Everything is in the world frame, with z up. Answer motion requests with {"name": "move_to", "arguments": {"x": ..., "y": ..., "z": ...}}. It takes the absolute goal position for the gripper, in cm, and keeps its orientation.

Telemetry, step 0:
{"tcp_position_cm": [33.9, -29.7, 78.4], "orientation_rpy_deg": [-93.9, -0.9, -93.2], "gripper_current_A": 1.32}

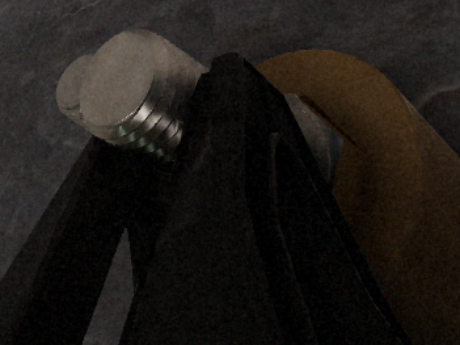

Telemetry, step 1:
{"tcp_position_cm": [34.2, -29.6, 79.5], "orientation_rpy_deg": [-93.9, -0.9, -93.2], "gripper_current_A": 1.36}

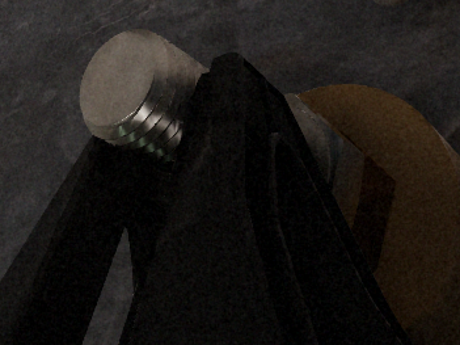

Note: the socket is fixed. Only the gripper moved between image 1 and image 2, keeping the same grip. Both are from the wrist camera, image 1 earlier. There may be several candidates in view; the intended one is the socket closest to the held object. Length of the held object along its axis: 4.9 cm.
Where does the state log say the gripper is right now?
[34.2, -29.6, 79.5]
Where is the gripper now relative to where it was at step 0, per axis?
[0.3, 0.1, 1.1]
